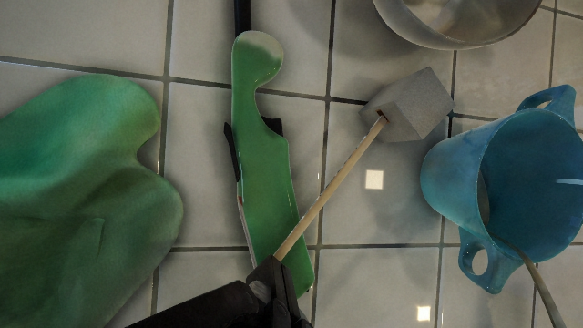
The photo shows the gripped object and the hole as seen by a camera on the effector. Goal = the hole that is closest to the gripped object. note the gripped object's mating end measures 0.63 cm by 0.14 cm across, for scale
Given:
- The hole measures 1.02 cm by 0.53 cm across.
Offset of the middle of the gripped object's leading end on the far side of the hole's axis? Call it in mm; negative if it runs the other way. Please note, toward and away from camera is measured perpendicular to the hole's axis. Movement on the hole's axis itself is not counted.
-2
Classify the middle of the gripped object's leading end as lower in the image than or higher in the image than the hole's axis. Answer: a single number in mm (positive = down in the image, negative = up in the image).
1
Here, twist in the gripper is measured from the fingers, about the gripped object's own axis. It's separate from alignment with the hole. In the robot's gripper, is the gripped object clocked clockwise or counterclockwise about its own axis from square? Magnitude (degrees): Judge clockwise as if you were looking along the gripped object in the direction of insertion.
Can't tell exactly from this view: somewhere between 30.0 degrees clockwise and 18.0 degrees counterclockwise. I'd look again from closer, or from another side.
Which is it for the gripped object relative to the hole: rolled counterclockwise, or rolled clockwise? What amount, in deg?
Hard to tell from this view: probably between 47.0 degrees clockwise and 2.0 degrees counterclockwise. A closer look or another angle would help.
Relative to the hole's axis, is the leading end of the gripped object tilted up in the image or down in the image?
up
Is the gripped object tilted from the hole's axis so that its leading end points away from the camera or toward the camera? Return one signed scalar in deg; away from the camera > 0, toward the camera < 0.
2.1
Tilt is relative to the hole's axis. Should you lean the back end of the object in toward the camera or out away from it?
away
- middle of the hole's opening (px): [382, 116]
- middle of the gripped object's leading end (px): [384, 118]
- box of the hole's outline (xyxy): [376, 110, 389, 122]
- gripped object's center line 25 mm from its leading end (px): [363, 145]
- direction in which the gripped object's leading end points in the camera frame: [0.62, -0.75, 0.21]
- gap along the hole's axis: 1 mm
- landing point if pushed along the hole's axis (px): [385, 117]
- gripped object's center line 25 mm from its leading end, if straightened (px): [359, 142]
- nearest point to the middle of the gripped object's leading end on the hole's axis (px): [381, 117]
